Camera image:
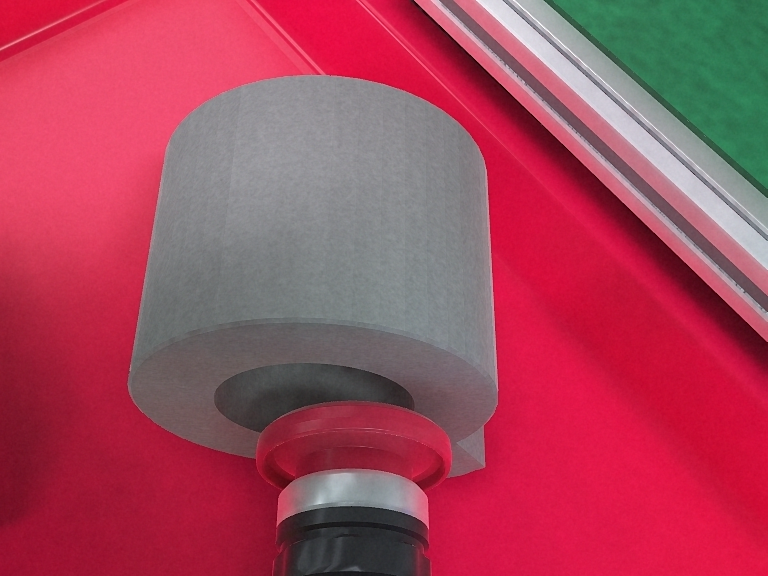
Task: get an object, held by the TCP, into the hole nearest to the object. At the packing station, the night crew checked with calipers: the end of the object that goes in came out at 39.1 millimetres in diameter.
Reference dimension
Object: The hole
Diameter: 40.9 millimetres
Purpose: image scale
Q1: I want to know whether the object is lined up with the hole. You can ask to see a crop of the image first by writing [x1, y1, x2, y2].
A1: [110, 146, 540, 576]
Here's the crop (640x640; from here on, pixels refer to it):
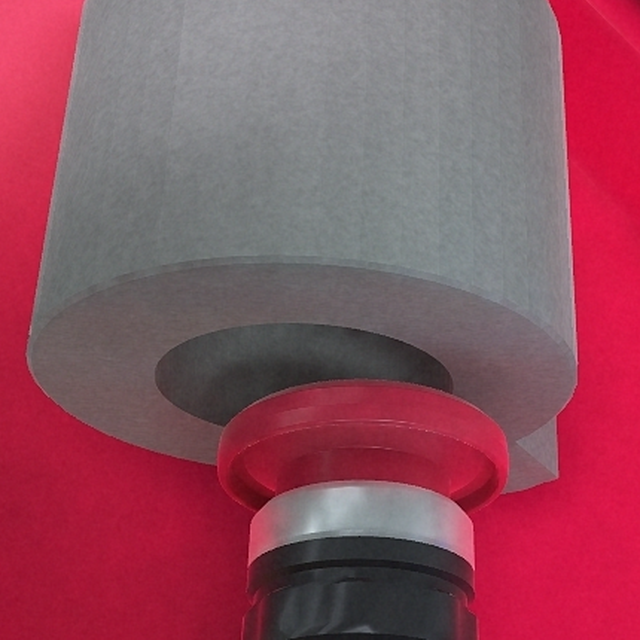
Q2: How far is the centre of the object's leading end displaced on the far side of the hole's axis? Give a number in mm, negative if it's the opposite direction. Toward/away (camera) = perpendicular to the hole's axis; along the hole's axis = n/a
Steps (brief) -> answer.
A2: Leading end at x=364, y=426, hole at x=304, y=386
Gap along the axis ≈ 5.0 mm
Pushed straight in, it lands at x=365, y=392
Its miss has a component of 4.2 px away from the camera
Scale that way ≈ 2.77 px/mm
Offset = 4.2 / 2.77 = 1.5 mm
Answer: 1.5
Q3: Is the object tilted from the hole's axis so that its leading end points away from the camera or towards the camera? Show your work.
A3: If it were straight, the object would be seen about 69° from end-on
It's seen about 66° from end-on
Its rear end leans 69 - 66 = 3° towards the camera, so its leading end points away from the camera
Answer: Away
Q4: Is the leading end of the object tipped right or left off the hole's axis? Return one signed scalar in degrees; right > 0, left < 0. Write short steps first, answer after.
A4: Leading end at x=364, y=426
20 mm back along its center line: x=361, y=569
If it were straight, that would be at x=359, y=572
The difference has a component of 1.6 px right
At about 7.72 px/mm, that's 1.6 / 7.72 = 0.2 mm
Its rear end leans asin(0.2 / 20) = 1° that way, so its leading end points left
Answer: -1
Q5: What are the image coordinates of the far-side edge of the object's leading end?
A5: x=359, y=476
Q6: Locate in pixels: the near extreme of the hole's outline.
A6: x=304, y=323
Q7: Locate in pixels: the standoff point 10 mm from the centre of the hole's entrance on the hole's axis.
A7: x=300, y=455
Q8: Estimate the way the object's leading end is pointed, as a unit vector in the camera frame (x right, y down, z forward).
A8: [0.00, -0.84, 0.55]
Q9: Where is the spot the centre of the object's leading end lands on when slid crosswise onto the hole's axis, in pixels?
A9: x=302, y=420
